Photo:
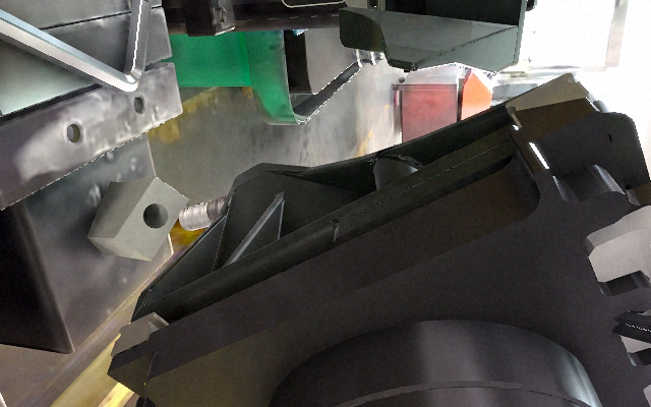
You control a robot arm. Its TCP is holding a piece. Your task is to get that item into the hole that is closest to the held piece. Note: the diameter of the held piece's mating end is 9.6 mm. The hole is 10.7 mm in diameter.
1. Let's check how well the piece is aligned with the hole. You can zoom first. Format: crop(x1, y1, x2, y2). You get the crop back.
crop(100, 150, 240, 290)
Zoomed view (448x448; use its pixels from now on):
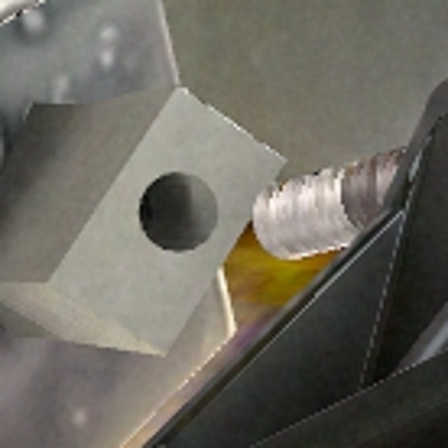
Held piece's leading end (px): (279, 222)
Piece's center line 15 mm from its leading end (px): (359, 201)
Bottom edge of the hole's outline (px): (180, 252)
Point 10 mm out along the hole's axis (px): (207, 210)
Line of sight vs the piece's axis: 39 deg
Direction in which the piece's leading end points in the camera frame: [-0.79, 0.19, 0.58]
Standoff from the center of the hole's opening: 21.0 mm
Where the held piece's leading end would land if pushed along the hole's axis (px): (216, 224)
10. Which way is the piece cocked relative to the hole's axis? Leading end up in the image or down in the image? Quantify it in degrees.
Down, 9 deg
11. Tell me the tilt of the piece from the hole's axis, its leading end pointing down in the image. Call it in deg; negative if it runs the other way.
9
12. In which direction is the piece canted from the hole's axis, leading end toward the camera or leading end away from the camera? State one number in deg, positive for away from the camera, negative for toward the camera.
-15
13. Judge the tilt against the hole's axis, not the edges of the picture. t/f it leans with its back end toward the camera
false
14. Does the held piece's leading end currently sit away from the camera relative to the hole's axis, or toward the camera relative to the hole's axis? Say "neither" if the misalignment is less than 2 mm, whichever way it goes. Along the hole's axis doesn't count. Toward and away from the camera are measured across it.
Away
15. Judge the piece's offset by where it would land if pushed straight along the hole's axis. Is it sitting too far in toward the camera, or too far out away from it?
Too far out away from it
